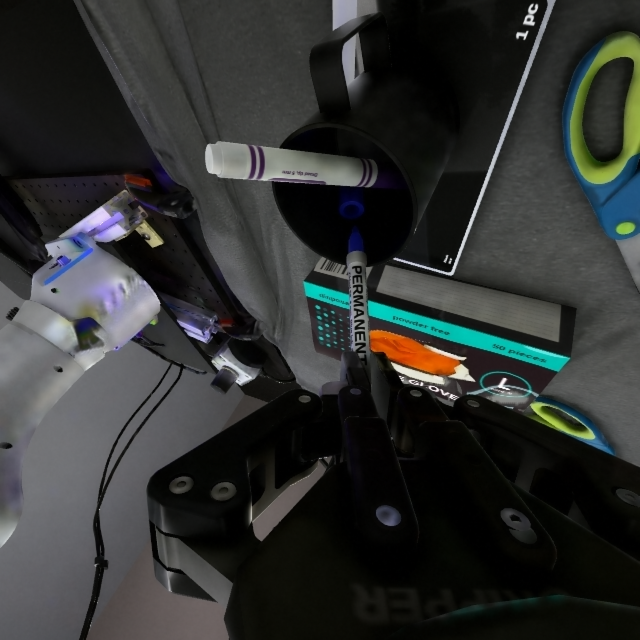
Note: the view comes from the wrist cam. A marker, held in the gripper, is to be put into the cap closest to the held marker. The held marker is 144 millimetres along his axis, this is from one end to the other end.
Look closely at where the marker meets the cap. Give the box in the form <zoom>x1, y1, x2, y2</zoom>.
<zoom>310, 180, 410, 280</zoom>
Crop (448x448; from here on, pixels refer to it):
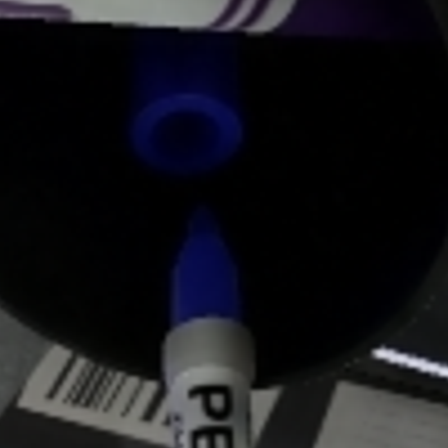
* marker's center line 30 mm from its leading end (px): (210, 390)
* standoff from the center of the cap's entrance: 15.7 mm
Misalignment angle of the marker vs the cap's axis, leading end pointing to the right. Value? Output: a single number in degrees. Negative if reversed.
-1
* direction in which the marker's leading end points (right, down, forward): [0.01, -0.89, 0.45]
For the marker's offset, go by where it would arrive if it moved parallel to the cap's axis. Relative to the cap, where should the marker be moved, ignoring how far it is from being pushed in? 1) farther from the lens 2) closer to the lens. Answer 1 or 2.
1
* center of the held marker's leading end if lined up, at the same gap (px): (187, 223)
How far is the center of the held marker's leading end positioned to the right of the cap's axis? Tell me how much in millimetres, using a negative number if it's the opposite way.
2.0
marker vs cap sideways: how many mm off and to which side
2.0 mm, right
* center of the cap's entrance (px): (185, 136)
